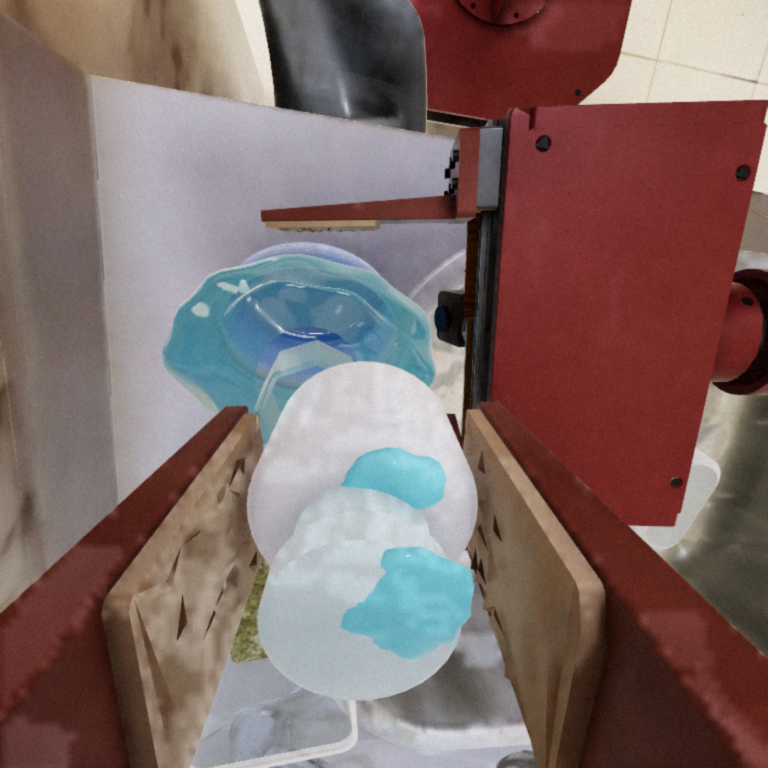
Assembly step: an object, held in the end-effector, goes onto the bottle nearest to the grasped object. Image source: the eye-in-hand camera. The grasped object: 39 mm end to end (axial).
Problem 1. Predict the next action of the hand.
Swing the object's rear end 7 degrees right, pivoting on its leading end. Shift the object 9.0 mm left and 1.1 mm away from the camera. Then push it straight on.
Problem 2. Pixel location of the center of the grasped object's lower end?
(364, 446)
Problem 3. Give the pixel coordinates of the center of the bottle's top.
(313, 415)
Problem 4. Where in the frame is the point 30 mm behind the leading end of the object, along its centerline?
(362, 566)
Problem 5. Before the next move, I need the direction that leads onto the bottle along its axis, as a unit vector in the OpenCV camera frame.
[-0.16, -0.30, 0.94]
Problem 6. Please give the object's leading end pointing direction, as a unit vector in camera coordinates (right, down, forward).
[-0.04, -0.31, 0.95]
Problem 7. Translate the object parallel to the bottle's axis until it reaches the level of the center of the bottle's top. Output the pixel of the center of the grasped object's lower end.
(353, 405)
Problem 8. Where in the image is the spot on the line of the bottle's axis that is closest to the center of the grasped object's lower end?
(314, 459)
